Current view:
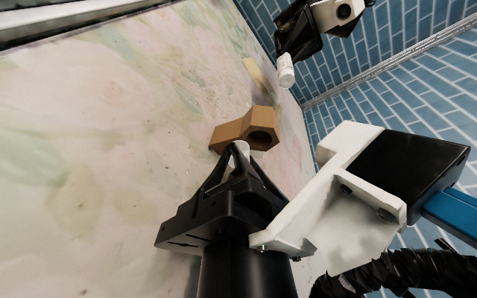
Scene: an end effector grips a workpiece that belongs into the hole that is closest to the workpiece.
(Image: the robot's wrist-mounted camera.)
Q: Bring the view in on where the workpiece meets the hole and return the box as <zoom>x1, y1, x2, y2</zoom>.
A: <zoom>190, 90, 290, 190</zoom>
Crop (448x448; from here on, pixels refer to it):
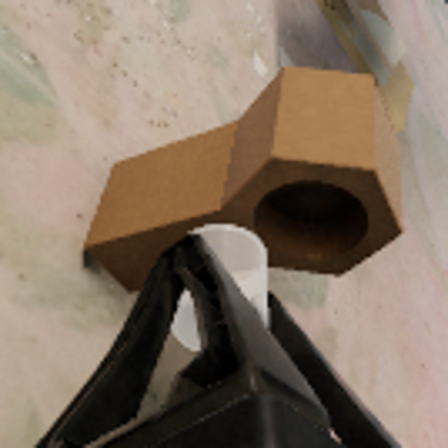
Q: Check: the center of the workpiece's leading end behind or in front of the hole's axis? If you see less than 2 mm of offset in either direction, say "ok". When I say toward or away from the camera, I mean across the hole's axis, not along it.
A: behind
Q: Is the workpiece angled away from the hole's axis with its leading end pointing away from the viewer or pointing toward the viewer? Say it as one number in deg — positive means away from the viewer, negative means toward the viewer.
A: +6
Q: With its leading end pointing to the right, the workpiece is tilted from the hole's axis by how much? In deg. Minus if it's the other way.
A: -7
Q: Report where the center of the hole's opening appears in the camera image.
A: (310, 222)
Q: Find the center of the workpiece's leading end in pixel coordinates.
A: (221, 257)
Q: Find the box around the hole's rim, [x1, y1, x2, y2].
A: [253, 181, 368, 259]
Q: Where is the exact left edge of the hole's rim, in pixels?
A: (253, 215)
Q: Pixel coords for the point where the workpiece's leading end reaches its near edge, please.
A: (222, 223)
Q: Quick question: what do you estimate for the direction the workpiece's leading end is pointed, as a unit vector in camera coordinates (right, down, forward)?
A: [0.02, -0.72, 0.70]
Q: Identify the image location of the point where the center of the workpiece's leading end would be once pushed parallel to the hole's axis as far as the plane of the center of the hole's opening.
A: (224, 237)
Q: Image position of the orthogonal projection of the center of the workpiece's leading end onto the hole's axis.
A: (308, 243)
